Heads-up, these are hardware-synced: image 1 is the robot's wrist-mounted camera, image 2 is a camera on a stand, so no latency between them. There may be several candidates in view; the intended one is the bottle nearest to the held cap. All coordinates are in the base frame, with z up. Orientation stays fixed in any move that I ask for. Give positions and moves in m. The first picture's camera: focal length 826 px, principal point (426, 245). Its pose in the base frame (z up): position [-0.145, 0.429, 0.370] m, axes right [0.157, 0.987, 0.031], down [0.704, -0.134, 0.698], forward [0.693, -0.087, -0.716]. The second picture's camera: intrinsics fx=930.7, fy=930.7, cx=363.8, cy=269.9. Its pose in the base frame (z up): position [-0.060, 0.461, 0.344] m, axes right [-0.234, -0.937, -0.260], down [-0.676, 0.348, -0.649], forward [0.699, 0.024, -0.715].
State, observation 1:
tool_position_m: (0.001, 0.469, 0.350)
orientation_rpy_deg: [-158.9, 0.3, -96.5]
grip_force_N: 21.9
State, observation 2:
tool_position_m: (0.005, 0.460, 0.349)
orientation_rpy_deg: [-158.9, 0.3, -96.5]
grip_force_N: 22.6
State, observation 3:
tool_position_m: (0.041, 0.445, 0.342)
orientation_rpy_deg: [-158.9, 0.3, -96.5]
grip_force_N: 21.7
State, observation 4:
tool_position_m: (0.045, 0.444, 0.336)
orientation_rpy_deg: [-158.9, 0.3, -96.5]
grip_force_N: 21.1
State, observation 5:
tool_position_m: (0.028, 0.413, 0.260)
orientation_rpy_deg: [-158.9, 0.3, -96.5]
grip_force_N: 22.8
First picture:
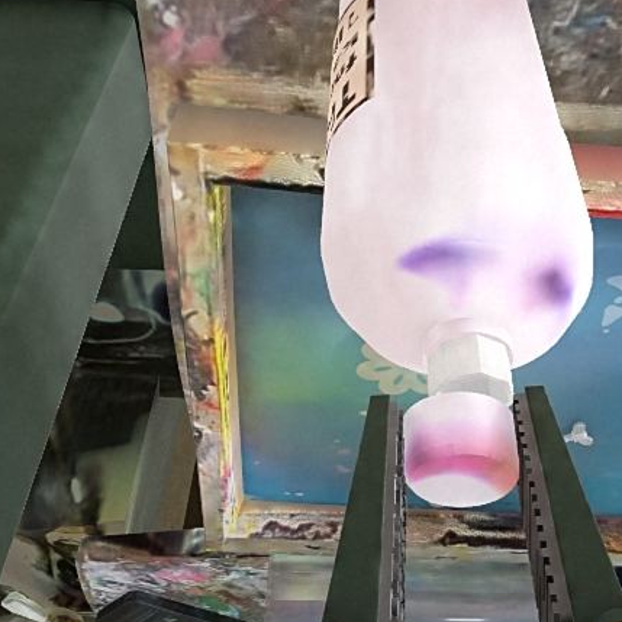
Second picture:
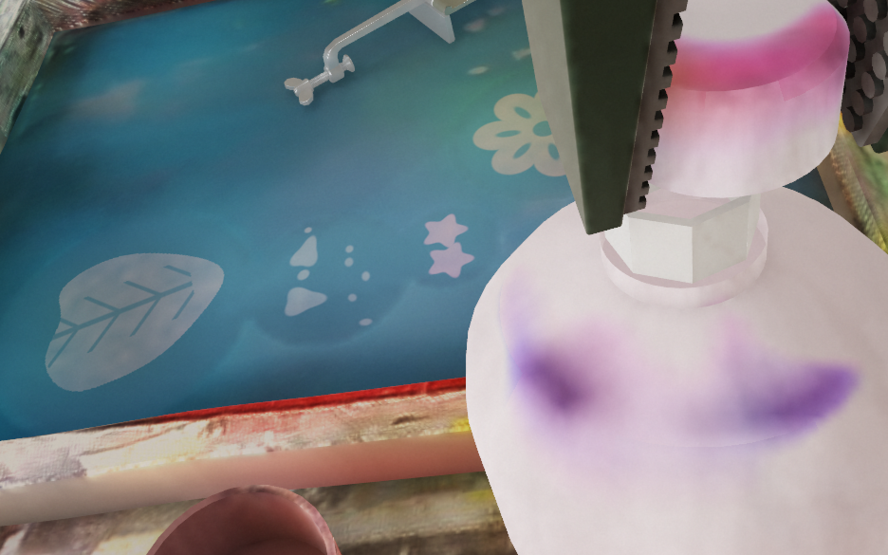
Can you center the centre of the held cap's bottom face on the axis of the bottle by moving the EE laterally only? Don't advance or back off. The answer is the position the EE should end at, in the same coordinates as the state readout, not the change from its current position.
(0.033, 0.416, 0.260)

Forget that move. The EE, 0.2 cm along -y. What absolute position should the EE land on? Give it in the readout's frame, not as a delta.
(0.028, 0.411, 0.260)
